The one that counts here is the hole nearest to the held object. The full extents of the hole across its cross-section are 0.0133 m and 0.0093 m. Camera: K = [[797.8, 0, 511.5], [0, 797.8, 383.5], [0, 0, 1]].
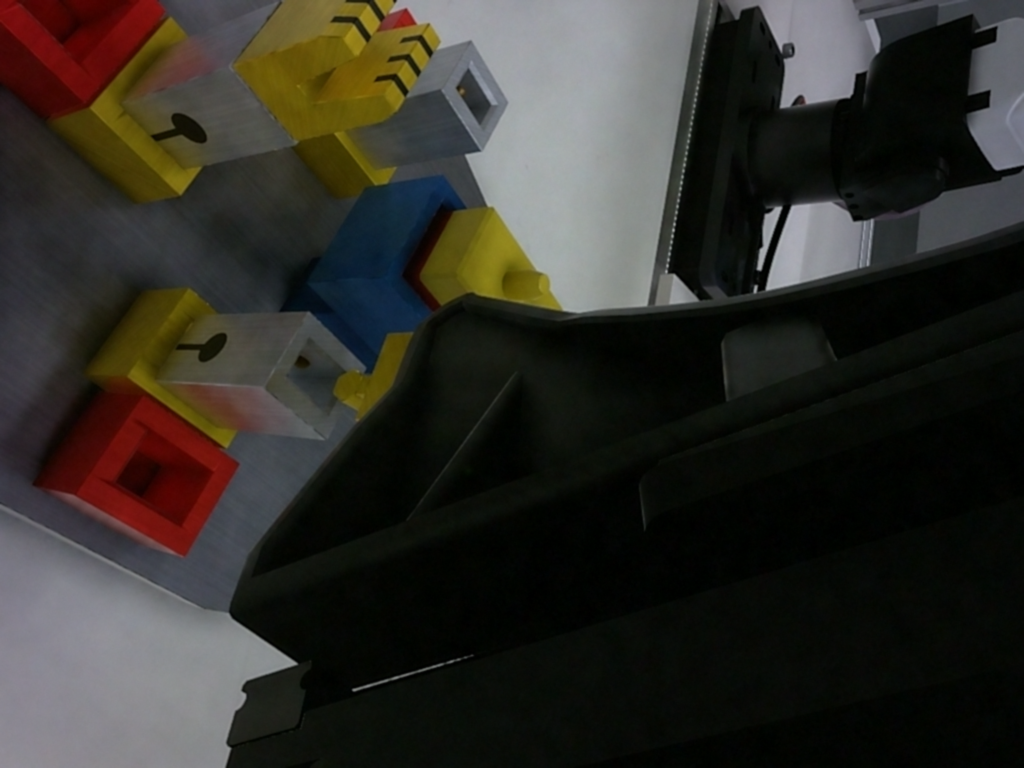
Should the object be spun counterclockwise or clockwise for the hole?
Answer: Clockwise
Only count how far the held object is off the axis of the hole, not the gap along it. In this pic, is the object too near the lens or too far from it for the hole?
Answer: Too far
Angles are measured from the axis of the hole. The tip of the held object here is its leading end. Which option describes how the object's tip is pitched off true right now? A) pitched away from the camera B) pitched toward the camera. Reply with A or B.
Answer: A
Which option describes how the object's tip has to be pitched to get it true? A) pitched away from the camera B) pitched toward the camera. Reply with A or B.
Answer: B
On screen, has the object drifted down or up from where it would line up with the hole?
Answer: Down
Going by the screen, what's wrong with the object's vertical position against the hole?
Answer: It's low
